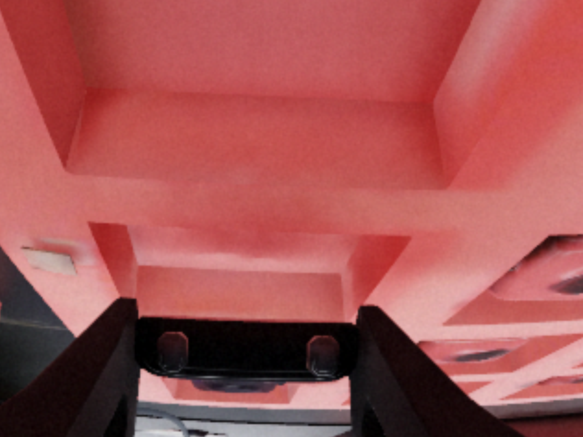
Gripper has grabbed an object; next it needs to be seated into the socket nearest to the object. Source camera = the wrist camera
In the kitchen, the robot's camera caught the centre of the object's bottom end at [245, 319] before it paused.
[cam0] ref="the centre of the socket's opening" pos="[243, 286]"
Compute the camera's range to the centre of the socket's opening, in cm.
13.4 cm
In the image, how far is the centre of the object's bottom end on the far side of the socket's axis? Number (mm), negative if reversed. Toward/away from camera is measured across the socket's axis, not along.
-6
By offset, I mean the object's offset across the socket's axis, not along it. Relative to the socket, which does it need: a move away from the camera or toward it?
away
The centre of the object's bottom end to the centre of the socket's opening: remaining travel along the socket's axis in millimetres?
8 mm
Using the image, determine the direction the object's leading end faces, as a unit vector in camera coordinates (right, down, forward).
[0.03, -0.95, 0.31]
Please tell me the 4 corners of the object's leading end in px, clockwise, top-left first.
[128, 315], [156, 314], [329, 319], [368, 322]
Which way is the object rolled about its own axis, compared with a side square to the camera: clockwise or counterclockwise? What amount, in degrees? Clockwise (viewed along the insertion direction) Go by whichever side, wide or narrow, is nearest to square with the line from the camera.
1.4° clockwise
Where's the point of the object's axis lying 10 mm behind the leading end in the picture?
[243, 377]
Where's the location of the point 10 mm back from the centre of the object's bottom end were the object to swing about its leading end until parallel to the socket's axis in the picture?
[242, 376]
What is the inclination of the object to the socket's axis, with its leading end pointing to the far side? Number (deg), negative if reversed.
-14.1
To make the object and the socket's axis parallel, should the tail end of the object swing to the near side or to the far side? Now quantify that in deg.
14.1° to the near side
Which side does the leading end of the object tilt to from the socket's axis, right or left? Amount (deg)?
0.4° left
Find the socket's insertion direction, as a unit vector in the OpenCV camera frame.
[0.04, -0.85, 0.53]
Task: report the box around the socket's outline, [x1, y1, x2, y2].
[85, 217, 416, 327]
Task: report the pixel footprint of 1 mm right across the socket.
5.5
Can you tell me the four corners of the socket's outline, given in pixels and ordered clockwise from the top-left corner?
[85, 217], [416, 233], [345, 327], [128, 316]
